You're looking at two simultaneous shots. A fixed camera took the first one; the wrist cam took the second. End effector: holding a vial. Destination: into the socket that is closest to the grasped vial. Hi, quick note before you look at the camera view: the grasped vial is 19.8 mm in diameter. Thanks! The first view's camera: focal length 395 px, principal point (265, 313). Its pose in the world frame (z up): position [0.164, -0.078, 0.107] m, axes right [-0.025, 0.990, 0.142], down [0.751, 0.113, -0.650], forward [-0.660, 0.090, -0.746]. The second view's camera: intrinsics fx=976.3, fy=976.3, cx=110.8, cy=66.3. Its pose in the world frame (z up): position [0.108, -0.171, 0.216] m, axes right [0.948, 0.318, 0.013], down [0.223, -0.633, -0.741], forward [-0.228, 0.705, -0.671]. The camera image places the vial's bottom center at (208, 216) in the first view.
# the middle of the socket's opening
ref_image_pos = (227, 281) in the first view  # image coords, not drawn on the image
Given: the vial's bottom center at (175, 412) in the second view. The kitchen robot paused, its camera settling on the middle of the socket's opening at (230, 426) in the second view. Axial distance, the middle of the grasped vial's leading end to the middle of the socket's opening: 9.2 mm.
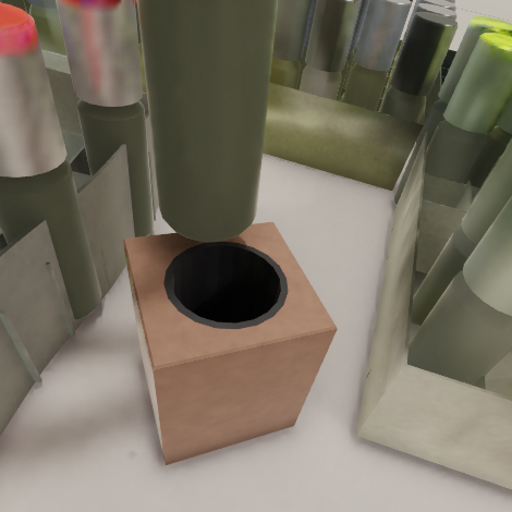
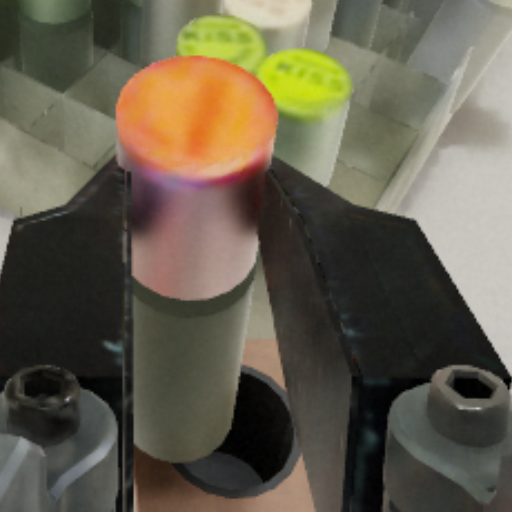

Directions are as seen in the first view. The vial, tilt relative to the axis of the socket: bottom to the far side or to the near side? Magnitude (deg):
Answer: 0.9° to the near side
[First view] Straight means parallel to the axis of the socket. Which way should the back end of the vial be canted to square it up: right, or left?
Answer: It should be canted right.
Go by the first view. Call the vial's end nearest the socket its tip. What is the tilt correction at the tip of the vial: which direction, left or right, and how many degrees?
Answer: Left, 2.1°
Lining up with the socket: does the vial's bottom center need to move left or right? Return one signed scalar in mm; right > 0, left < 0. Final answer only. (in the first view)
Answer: 4.9
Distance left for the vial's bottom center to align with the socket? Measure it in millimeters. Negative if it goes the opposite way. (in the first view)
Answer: -4.9
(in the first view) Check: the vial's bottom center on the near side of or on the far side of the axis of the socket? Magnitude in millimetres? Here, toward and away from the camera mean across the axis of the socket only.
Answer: 9.7 mm to the far side
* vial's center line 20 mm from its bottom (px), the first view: (208, 119)
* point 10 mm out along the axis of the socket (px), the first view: (231, 244)
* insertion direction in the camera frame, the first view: [-0.14, 0.65, 0.75]
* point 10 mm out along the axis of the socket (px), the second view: (235, 398)
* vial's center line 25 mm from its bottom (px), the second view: (181, 337)
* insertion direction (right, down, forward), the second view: [-0.01, 0.74, 0.67]
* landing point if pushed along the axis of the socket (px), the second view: (172, 437)
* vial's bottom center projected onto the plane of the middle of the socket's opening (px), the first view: (207, 249)
